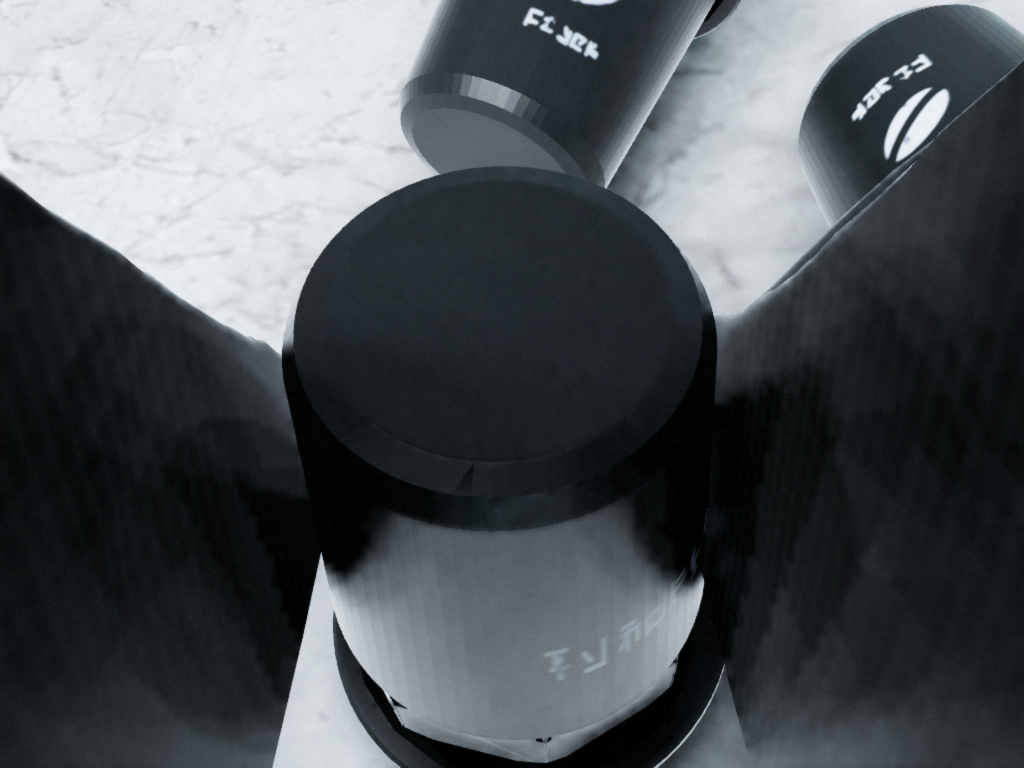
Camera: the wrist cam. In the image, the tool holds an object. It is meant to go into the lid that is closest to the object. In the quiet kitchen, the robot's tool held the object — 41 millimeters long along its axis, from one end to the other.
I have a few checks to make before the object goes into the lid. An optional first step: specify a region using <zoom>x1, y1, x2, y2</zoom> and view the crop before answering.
<zoom>330, 148, 950, 768</zoom>
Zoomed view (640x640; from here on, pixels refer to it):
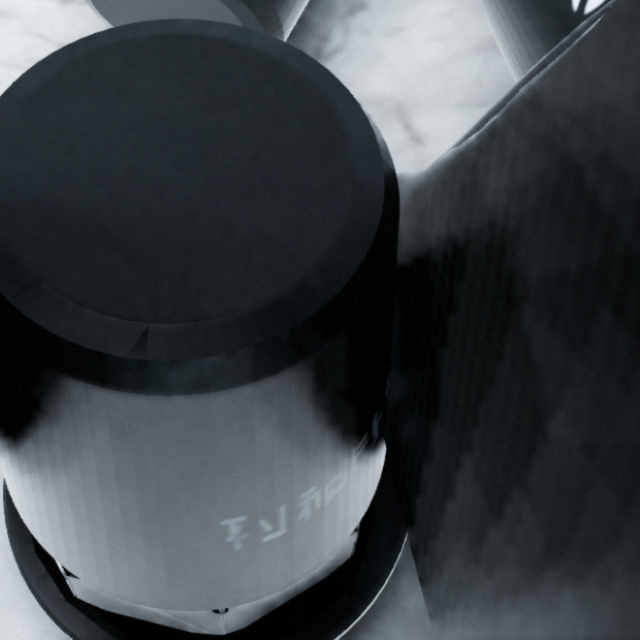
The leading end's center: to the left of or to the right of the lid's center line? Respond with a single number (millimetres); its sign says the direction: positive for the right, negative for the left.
-0.4
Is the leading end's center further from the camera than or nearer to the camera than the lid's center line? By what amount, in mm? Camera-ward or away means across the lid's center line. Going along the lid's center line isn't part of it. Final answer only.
0.0 mm
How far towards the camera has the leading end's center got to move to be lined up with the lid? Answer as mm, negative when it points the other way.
0.0
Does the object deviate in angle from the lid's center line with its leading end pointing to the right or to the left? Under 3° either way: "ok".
left
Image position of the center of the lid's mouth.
(204, 465)
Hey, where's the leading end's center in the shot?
(195, 454)
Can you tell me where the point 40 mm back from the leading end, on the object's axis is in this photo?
(172, 176)
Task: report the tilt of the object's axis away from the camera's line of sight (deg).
23°
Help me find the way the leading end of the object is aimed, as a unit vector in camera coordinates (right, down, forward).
[0.04, 0.55, 0.84]
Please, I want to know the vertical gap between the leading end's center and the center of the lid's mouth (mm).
3.2 mm
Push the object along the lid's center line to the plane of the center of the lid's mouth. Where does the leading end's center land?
(199, 467)
